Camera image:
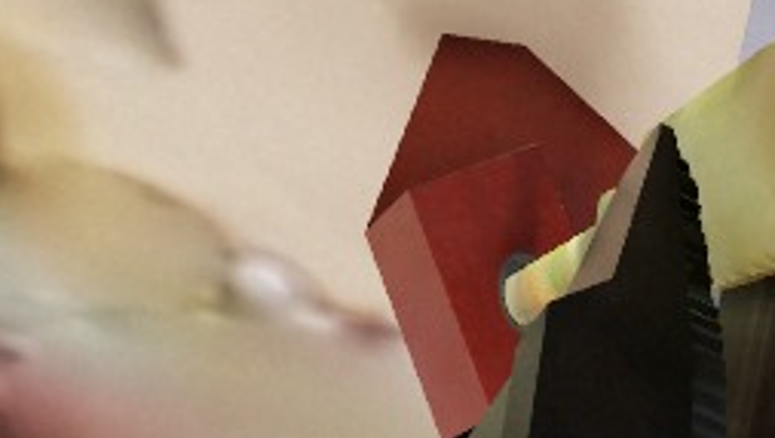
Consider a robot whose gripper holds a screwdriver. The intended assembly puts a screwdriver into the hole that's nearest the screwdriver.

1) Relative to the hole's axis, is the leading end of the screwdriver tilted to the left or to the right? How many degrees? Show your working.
Leading end at [517, 300]
50 mm back along its center line: [625, 247]
If it were straight, that would be at [620, 256]
The difference has a component of 4.4 px to the right
At about 9.35 px/mm, that's 4.4 / 9.35 = 0.5 mm
Its tail end leans asin(0.5 / 50) = 1° that way, so its leading end points to the left
=> 1° left
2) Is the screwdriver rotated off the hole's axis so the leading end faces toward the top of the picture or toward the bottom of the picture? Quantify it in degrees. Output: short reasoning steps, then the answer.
Leading end at [517, 300]
50 mm back along its center line: [625, 247]
If it were straight, that would be at [620, 256]
The difference has a component of 9.4 px toward the top of the picture
At about 9.71 px/mm, that's 9.4 / 9.71 = 1.0 mm
Its tail end leans asin(1.0 / 50) = 1° that way, so its leading end points toward the bottom of the picture
=> 1° down
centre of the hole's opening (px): [530, 295]
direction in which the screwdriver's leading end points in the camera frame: [-0.34, 0.27, 0.90]
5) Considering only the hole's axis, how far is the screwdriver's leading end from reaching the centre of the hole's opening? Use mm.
Hard to tell from nearly end-on: probably 0 to 16 mm. A side view would settle it.
